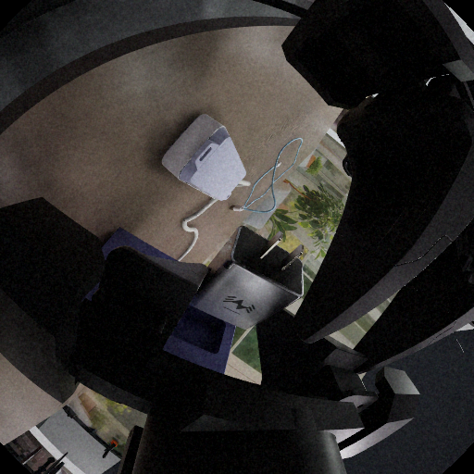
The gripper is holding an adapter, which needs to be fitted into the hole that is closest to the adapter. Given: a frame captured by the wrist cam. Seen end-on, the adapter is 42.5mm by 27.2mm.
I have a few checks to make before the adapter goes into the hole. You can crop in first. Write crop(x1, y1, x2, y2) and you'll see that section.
crop(130, 200, 320, 390)
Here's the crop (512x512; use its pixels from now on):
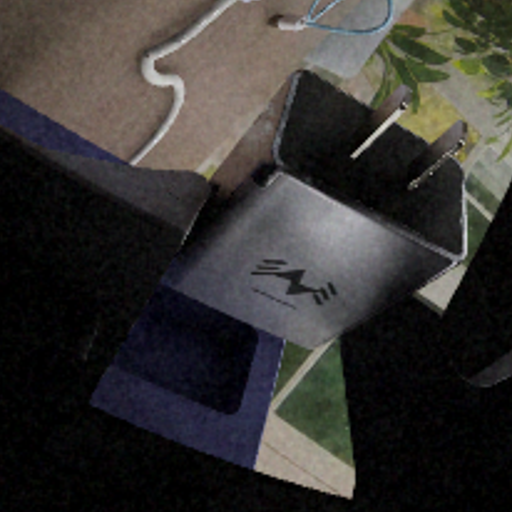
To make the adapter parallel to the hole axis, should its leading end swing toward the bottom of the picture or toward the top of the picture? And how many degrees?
1 degree down
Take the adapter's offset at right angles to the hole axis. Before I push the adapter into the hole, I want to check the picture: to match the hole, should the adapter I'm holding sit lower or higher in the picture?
lower
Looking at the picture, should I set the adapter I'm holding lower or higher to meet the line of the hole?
lower
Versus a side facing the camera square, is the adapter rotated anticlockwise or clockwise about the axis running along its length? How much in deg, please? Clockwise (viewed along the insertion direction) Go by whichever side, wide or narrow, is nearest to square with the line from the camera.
29 degrees anticlockwise
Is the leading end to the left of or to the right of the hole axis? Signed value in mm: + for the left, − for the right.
-8.9
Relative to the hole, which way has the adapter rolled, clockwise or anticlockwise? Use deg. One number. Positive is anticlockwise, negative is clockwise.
1
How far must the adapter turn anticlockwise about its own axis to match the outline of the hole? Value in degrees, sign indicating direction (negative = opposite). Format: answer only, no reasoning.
-1
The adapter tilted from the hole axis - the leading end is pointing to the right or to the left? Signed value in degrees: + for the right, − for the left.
-1
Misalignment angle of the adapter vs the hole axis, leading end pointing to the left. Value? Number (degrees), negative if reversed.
1
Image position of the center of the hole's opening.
(178,342)
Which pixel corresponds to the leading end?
(254,275)
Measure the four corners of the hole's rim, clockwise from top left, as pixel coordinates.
(124,264), (260,330), (237,418), (84,351)
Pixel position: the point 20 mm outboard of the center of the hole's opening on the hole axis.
(206,318)
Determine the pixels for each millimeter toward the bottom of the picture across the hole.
3.4
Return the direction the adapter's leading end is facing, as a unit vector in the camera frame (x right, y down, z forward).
[-0.49, 0.60, 0.63]
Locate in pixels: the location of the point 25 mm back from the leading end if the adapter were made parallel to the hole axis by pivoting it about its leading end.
(305,228)
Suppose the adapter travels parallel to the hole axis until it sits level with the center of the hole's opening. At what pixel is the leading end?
(211,312)
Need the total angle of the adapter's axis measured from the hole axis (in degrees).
1
